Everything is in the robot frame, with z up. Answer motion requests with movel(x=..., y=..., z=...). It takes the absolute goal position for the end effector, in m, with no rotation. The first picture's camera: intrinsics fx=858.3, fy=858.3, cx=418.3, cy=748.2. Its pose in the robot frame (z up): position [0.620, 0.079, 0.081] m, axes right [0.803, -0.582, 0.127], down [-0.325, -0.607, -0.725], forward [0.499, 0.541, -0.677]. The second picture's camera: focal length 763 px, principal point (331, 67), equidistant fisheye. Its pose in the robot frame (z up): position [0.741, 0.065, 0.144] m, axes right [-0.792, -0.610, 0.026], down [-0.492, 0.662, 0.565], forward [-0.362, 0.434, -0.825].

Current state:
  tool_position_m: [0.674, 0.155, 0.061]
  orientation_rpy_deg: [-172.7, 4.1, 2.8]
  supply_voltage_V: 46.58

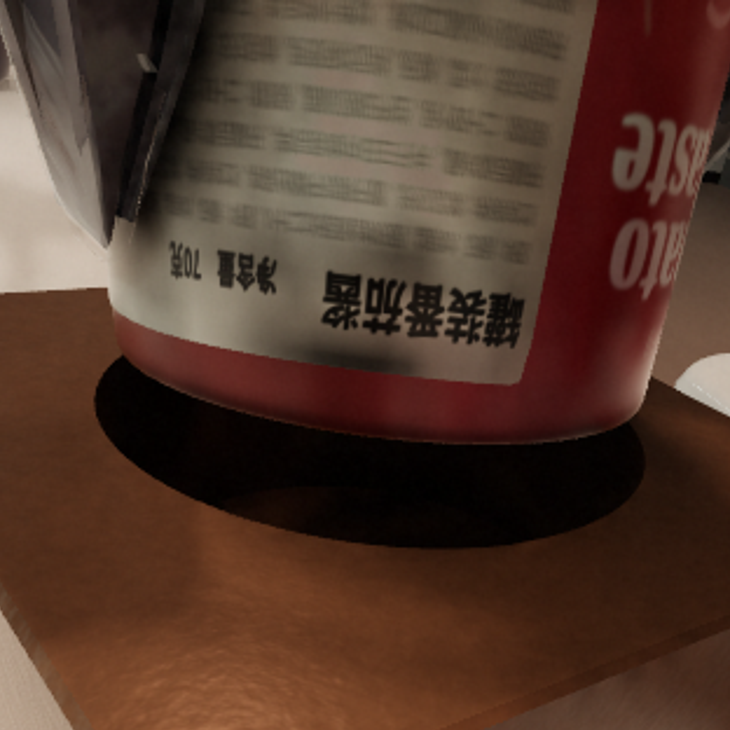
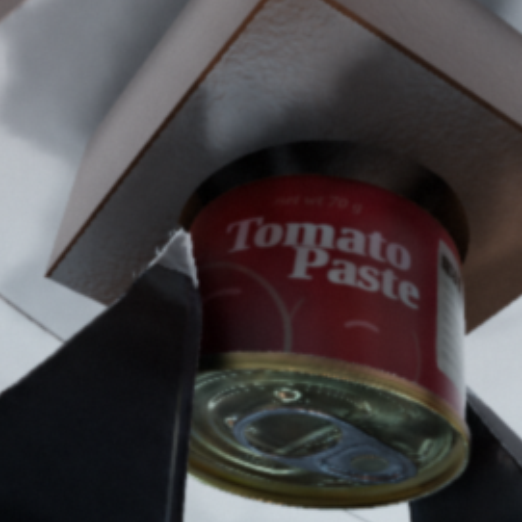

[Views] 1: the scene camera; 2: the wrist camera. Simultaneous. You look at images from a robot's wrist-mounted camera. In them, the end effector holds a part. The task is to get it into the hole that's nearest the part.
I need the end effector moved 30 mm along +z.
movel(x=0.674, y=0.155, z=0.091)
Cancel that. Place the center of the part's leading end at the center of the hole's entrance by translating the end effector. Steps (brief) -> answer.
Now at [0.674, 0.155, 0.061]
Move by [0.000, 0.000, -0.004]
x: 0.674 + 0.000 = 0.674
y: 0.155 + 0.000 = 0.155
z: 0.061 - 0.004 = 0.057
Final answer: movel(x=0.674, y=0.155, z=0.057)
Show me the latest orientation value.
[-172.7, 4.1, 2.8]
